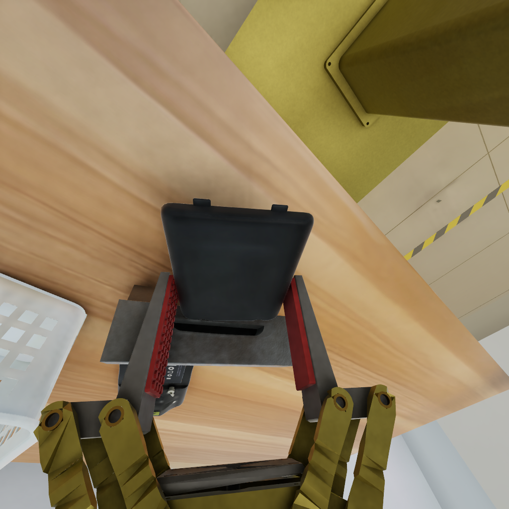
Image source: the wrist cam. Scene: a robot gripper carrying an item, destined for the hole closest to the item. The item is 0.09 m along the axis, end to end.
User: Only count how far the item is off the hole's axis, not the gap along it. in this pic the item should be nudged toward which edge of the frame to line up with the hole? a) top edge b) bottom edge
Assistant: b
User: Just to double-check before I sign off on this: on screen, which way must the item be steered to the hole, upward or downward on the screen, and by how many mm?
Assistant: Downward, 5.4 mm
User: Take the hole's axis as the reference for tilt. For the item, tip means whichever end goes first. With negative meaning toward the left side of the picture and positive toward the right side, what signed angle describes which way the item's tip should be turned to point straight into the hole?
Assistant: -14°
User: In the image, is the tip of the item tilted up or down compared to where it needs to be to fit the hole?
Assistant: down
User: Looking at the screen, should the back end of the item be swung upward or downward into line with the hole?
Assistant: downward
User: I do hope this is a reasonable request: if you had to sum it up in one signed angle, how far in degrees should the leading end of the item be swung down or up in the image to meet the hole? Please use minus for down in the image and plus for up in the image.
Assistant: +15°
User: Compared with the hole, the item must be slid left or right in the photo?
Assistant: Left
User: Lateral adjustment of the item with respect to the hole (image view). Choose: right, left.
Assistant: Left
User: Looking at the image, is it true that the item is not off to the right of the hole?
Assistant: No
